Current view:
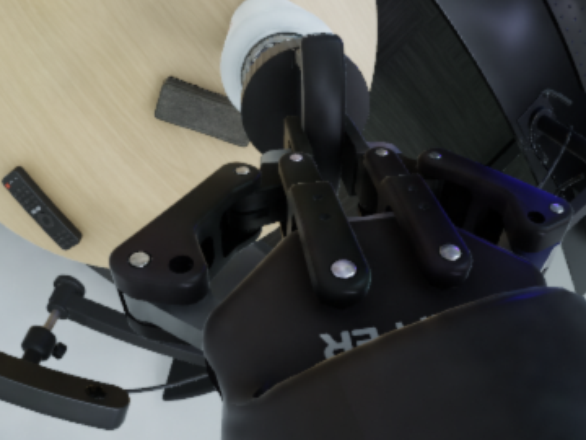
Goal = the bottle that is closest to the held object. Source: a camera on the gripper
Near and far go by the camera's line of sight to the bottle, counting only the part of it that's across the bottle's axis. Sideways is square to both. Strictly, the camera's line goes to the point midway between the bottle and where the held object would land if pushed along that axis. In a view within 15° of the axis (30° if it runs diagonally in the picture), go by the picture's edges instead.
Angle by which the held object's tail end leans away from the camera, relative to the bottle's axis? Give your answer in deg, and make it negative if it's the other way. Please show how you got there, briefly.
If it were straight, the held object would be seen about 20° from end-on
It's seen about 23° from end-on
Its tail end leans 23 - 20 = 3° farther from the camera, so its leading end points closer to the camera
So: +3
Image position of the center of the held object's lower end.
(301, 96)
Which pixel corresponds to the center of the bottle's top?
(288, 83)
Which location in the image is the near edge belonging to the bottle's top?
(270, 41)
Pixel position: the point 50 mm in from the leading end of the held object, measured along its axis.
(317, 136)
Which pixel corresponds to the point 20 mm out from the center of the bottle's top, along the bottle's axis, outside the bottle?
(292, 92)
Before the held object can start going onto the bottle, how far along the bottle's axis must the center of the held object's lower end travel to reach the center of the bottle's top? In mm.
Unclear from this far: about 10 to 35 mm. A closer look would help.
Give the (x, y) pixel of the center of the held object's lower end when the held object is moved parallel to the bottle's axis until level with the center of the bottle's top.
(294, 81)
